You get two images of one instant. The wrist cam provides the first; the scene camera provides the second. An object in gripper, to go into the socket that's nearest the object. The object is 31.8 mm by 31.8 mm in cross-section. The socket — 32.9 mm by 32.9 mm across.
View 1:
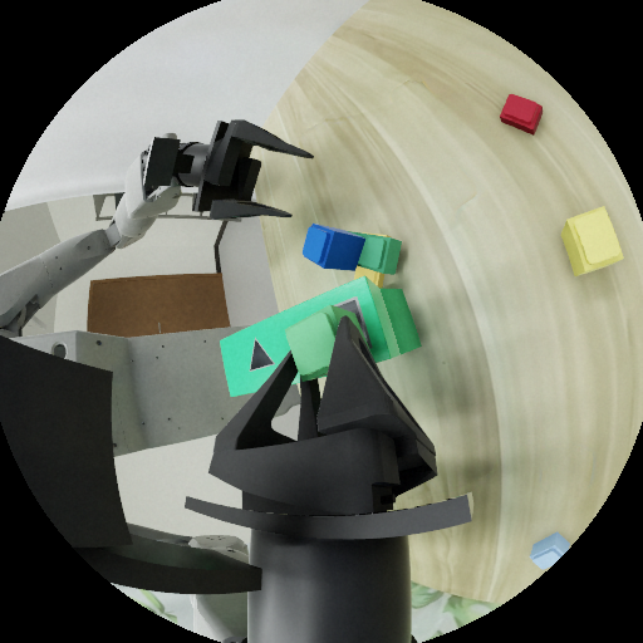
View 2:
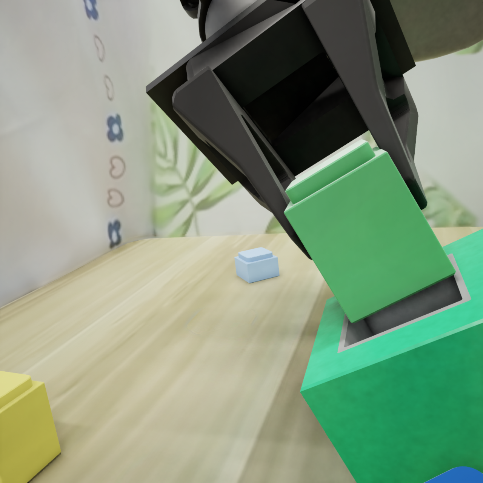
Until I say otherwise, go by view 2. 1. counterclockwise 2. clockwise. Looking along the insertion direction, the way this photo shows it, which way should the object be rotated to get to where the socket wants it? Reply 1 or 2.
2

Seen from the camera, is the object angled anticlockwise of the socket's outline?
Yes

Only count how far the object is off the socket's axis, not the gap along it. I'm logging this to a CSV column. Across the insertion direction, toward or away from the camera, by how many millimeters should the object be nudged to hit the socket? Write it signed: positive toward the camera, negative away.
10

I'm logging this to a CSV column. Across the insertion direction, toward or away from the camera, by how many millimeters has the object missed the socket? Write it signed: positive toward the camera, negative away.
-10
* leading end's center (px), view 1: (343, 344)
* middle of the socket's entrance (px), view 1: (340, 330)
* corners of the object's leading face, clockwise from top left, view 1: (316, 332), (354, 312), (373, 357), (331, 374)
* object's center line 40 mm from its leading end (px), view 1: (314, 344)
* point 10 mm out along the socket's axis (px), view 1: (334, 329)
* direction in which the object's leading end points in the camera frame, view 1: [0.46, 0.08, 0.88]
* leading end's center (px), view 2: (396, 282)
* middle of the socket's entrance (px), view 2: (398, 299)
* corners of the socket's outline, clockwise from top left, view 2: (351, 299), (447, 257), (462, 299), (343, 347)
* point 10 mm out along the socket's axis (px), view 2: (382, 270)
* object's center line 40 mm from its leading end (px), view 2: (330, 172)
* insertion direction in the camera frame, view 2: [0.52, 0.85, 0.10]
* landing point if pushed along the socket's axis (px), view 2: (398, 286)
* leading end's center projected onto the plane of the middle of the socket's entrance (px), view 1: (344, 344)
